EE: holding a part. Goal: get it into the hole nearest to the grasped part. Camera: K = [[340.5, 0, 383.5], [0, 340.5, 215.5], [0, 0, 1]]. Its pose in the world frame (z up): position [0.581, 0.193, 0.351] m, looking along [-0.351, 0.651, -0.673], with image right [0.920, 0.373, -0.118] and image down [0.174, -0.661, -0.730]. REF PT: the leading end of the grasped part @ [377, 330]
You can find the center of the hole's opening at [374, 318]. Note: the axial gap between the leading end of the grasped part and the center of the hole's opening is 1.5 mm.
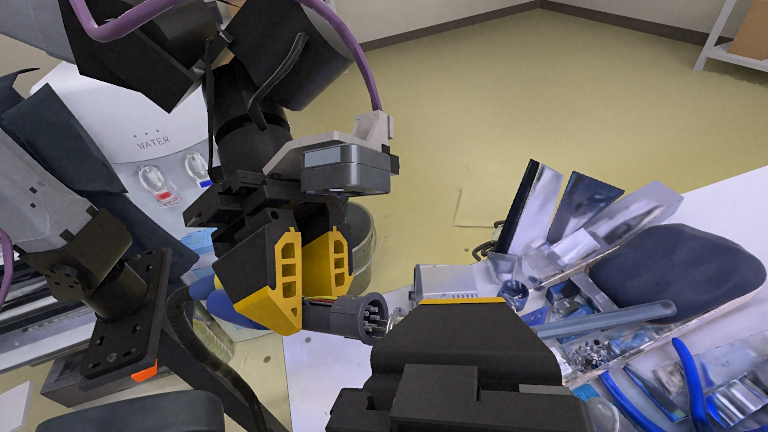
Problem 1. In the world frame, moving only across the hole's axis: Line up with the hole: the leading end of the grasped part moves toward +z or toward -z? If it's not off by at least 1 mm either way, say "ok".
+z
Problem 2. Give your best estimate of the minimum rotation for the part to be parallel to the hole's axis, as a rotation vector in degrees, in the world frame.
[1, -5, -3]
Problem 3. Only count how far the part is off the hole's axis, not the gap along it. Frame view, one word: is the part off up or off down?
down
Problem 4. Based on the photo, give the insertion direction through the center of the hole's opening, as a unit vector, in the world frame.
[-0.94, 0.00, -0.33]
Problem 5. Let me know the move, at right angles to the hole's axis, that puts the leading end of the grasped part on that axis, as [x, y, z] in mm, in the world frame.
[-1.6, 4.9, 4.5]
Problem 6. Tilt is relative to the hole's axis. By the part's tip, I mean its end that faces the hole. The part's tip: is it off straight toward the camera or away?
Toward, by 6°.
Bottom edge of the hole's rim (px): [372, 337]
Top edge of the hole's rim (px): [376, 299]
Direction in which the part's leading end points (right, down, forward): [-0.88, 0.05, 0.47]
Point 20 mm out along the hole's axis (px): [404, 321]
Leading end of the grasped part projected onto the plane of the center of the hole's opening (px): [374, 330]
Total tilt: 6 deg
